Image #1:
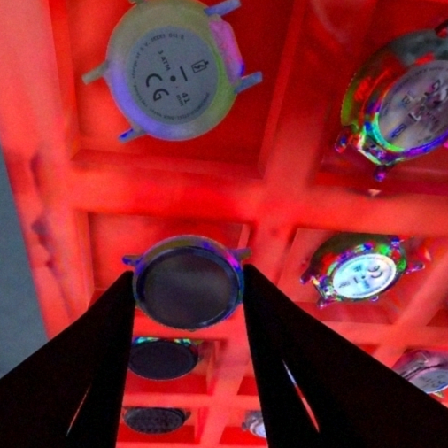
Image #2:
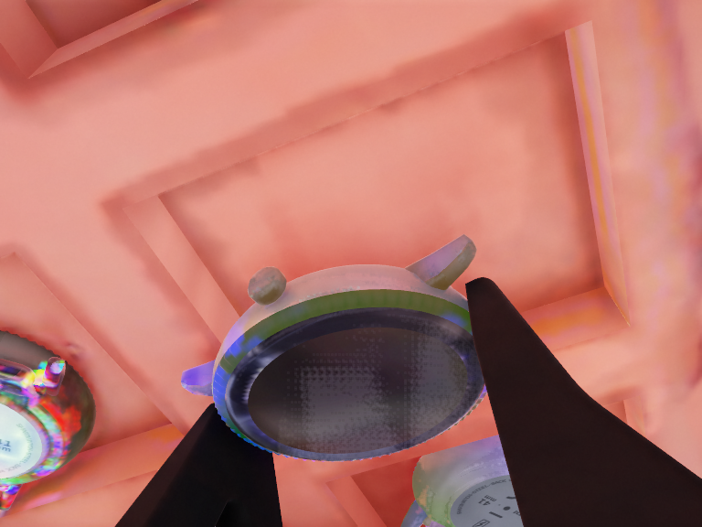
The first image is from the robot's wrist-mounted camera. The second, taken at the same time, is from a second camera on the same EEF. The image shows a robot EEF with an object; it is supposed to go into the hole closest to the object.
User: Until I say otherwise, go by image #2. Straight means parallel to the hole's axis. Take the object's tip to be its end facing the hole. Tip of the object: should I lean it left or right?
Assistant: Right.
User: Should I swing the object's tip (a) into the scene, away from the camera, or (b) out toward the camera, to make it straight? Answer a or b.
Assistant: a
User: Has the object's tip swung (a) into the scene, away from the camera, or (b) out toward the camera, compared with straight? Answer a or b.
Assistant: b
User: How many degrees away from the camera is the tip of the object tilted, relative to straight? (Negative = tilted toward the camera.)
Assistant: -8°
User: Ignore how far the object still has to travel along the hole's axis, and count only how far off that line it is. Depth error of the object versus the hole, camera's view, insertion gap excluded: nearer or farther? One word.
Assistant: farther
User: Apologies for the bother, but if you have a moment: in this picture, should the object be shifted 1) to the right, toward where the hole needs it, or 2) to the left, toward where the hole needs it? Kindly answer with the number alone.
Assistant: 1
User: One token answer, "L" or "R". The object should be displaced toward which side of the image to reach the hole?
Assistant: R
